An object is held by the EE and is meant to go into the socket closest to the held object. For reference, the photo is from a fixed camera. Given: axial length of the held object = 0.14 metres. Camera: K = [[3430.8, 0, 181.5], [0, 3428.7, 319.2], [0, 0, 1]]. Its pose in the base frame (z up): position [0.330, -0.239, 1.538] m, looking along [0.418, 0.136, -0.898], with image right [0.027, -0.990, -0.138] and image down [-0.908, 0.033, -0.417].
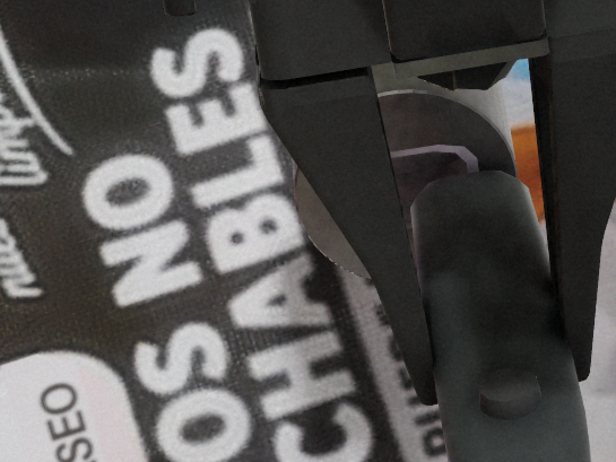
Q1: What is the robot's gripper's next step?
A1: Shift the object 13 mm to the left and 3 mm toward the viewer. Then slide it straight in.
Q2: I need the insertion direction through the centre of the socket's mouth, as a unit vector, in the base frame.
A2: [0.84, 0.10, -0.54]
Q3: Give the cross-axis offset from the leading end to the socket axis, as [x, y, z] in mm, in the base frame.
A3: [0.0, 12.6, 2.4]
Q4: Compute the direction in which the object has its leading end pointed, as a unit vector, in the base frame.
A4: [0.84, 0.12, -0.53]
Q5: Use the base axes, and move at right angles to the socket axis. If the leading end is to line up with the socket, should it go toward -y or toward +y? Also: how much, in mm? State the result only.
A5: 13 mm +y
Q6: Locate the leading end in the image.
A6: (467, 193)
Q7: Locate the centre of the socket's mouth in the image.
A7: (406, 189)
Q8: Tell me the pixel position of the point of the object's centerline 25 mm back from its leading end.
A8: (479, 256)
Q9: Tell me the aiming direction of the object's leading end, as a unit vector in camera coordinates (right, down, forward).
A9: [-0.03, -0.54, 0.84]
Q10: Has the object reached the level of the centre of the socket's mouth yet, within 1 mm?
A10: yes
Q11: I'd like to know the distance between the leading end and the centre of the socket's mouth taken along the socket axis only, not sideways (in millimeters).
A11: 0
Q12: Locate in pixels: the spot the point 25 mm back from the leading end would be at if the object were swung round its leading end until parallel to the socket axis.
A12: (476, 255)
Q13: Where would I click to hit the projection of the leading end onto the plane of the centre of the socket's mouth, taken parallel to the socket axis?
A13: (467, 192)
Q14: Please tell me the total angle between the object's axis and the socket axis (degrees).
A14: 1
